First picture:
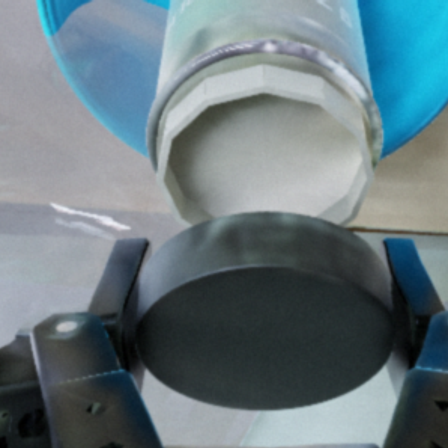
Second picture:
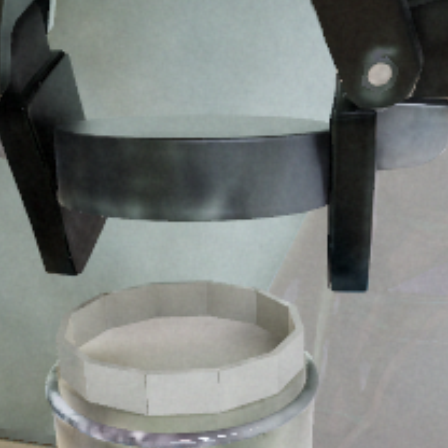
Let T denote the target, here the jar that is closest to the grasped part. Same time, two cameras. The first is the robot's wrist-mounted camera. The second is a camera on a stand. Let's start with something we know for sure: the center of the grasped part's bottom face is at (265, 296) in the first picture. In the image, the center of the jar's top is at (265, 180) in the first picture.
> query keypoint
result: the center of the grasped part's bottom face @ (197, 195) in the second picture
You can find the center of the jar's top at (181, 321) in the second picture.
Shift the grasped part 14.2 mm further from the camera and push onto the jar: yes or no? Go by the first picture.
No. That move goes the wrong way. Tilt the grasped part's back end 4 degrees nearer to the camera, pivoting on its leading end. Shift the grasped part 14.2 mm nearer to the camera. Then push it straight on.
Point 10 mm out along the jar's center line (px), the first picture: (265, 213)
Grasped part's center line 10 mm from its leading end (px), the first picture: (266, 338)
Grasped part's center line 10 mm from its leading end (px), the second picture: (196, 138)
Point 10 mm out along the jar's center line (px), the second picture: (178, 267)
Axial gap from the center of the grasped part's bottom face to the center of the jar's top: 18.9 mm
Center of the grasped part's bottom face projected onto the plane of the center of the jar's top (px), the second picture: (201, 293)
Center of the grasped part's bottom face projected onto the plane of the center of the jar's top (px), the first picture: (264, 230)
